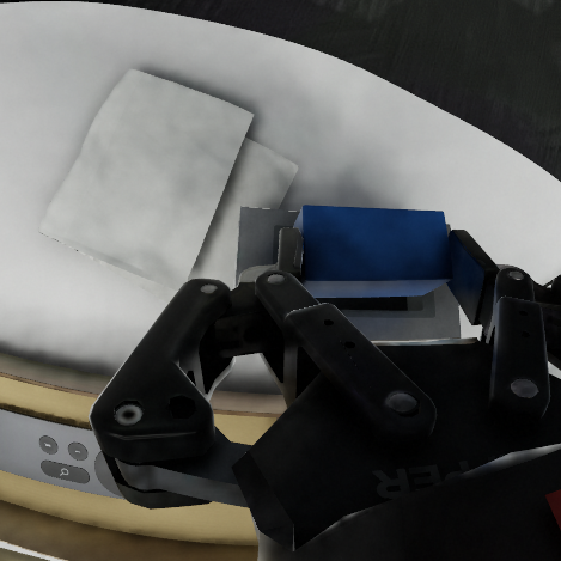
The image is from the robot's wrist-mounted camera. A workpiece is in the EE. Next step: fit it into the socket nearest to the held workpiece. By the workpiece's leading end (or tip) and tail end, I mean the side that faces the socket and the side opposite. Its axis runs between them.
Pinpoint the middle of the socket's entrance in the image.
(357, 273)
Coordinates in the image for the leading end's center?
(358, 265)
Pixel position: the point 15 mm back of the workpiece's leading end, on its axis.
(369, 254)
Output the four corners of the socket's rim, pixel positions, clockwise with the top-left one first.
(287, 232), (418, 242), (423, 310), (285, 306)
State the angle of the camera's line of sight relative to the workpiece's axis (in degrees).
25°
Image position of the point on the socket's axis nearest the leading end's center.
(362, 269)
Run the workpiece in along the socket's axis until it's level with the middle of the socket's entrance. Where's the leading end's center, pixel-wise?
(353, 269)
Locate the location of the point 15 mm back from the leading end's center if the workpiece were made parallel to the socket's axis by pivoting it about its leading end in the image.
(369, 254)
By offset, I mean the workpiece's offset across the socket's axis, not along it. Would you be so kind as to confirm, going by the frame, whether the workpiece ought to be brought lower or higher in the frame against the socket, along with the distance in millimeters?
Lower, 1.6 mm
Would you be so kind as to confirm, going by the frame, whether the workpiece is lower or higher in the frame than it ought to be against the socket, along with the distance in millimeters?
Higher, 1.6 mm
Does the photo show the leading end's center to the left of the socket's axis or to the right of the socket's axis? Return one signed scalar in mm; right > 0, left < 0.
-1.7
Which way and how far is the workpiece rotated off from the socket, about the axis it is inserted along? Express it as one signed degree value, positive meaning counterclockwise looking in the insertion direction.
+3°
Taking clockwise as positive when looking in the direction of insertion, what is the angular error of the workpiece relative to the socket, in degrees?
-3°
